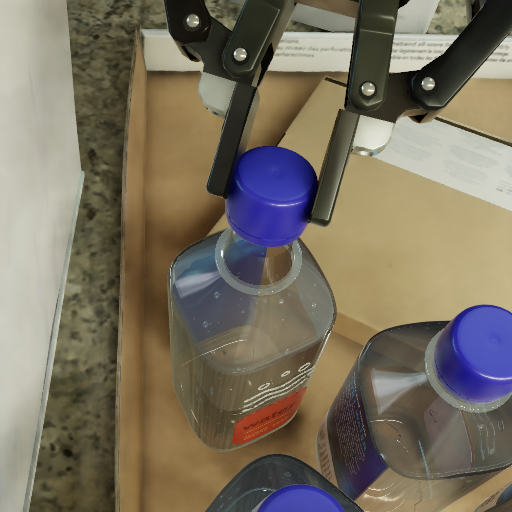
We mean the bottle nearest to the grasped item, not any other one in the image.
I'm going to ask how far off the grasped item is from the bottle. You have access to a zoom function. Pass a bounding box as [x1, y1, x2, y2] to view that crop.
[190, 150, 350, 310]
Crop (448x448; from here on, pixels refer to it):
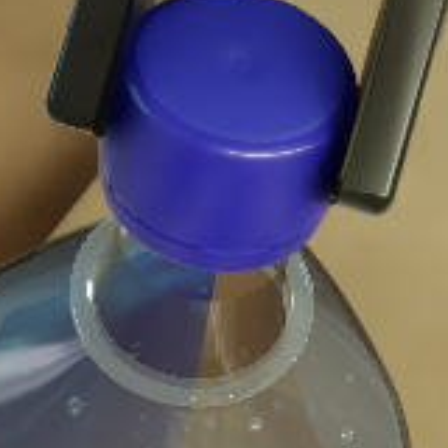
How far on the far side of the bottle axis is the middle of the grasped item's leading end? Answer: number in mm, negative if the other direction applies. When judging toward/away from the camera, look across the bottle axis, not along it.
2.7
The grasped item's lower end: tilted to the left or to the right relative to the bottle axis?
Left
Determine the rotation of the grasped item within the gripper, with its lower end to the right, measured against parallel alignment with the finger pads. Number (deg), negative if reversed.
-1
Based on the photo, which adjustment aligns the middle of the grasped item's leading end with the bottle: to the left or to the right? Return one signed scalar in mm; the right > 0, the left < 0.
-0.1
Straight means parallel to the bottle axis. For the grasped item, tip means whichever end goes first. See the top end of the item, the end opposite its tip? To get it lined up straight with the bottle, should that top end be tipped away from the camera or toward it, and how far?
Toward the camera, 10 degrees.
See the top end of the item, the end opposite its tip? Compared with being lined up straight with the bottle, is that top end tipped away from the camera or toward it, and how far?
Away from the camera, 10 degrees.
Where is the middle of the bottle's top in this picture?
x=205, y=223
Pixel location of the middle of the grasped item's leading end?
x=212, y=186
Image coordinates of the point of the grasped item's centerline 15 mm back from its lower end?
x=232, y=104
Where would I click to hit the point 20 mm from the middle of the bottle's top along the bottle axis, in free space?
x=220, y=135
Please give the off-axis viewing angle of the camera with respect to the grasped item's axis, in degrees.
43 degrees
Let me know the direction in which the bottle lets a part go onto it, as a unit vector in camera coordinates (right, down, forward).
[-0.08, 0.49, 0.86]
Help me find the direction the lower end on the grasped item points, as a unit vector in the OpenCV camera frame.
[-0.15, 0.62, 0.77]
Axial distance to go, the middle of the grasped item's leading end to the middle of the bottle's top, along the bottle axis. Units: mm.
4.5 mm
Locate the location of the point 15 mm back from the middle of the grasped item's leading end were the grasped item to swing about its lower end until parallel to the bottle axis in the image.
x=224, y=119
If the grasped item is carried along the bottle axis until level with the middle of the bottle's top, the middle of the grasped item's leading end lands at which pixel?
x=209, y=205
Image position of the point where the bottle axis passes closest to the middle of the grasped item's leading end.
x=208, y=204
